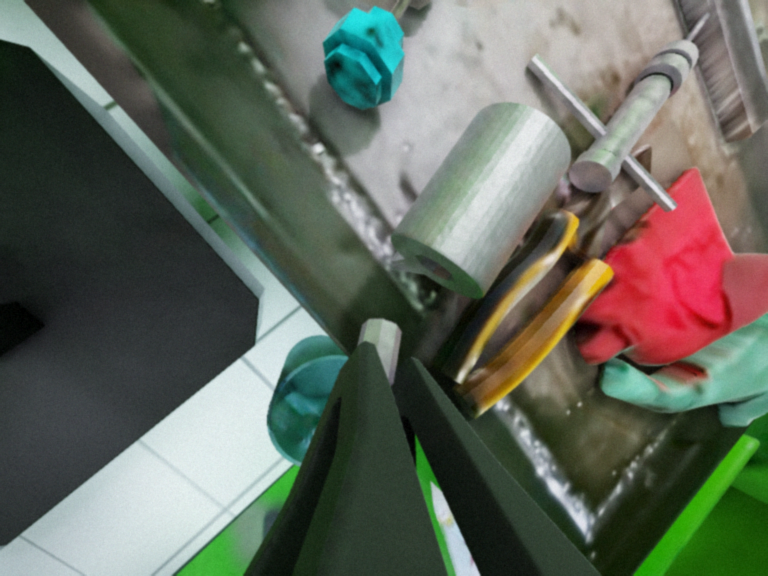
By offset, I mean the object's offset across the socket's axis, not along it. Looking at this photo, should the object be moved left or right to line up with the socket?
It should be moved right.

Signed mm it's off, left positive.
3.3 mm

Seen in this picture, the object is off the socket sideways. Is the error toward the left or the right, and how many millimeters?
Toward the left, 3.3 mm

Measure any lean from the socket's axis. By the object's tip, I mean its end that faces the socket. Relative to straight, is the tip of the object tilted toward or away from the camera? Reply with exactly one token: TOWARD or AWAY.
AWAY

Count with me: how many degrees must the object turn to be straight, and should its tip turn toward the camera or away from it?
25.9 degrees, toward the camera.

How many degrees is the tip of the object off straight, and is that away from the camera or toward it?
25.9°, away from the camera

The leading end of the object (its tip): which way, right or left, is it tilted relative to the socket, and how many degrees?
Left, 21.8°

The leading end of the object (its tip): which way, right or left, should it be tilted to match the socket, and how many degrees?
Right, 21.8°

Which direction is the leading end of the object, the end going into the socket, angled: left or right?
left
